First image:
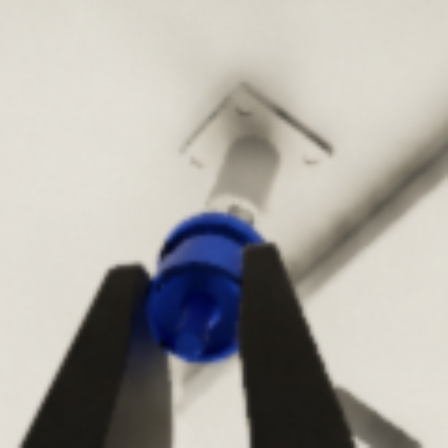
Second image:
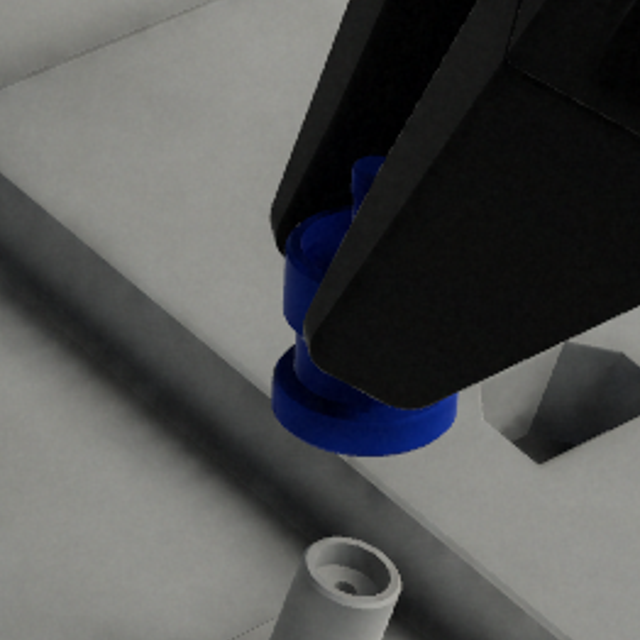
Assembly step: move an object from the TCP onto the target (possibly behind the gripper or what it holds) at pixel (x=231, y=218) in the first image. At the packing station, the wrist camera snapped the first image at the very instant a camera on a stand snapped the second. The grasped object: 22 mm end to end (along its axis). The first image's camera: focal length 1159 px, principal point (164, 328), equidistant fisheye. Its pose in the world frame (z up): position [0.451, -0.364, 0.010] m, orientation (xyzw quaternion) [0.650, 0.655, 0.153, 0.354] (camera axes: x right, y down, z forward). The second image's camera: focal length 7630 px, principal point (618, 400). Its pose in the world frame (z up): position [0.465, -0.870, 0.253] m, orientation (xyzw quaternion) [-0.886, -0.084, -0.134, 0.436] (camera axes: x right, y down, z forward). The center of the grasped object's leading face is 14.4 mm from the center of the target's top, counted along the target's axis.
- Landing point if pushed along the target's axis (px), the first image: (240, 198)

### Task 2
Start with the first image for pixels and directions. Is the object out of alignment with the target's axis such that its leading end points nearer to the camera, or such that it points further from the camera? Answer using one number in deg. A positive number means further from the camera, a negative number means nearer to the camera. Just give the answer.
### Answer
16

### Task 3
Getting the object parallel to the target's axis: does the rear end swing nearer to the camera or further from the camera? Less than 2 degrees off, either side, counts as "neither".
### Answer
Further
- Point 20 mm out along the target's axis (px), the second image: (427, 379)
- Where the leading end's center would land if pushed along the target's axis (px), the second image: (311, 546)
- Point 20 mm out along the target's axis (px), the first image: (196, 311)
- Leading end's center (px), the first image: (216, 263)
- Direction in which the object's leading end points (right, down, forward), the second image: [-0.06, 0.85, 0.52]
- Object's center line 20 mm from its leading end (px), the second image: (375, 188)
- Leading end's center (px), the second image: (364, 410)
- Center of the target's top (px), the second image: (352, 569)

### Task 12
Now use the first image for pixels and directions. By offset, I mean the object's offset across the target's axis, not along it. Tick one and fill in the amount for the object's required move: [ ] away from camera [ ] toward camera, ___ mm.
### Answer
Away from camera, 3.8 mm

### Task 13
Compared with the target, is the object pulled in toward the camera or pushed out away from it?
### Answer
Pulled in
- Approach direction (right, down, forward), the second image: [-0.31, 0.75, 0.58]
